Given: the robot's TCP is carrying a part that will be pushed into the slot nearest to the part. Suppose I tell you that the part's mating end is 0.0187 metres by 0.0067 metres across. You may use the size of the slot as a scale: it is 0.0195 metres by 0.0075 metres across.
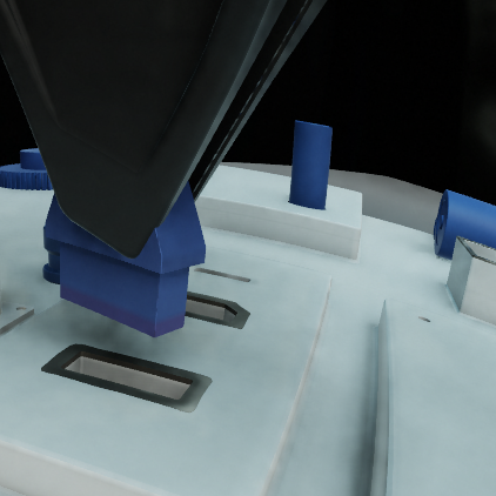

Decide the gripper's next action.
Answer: Turn the part 18.7° counterclockwise, as seen from its back end. Move the part 1.6 mm right and 1.1 mm toward the camera. Then slide it straight in.

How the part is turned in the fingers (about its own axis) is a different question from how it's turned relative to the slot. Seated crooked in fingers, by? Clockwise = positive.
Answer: +18.7°

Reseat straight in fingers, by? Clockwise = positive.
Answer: -18.7°
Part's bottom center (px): (119, 311)
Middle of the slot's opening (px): (126, 373)
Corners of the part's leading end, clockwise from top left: (59, 298), (90, 289), (184, 326), (154, 338)
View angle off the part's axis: 68.5°
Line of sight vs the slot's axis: 63.6°
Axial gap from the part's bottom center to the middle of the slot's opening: 9.5 mm
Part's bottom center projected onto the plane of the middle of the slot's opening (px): (116, 369)
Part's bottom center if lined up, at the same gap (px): (130, 314)
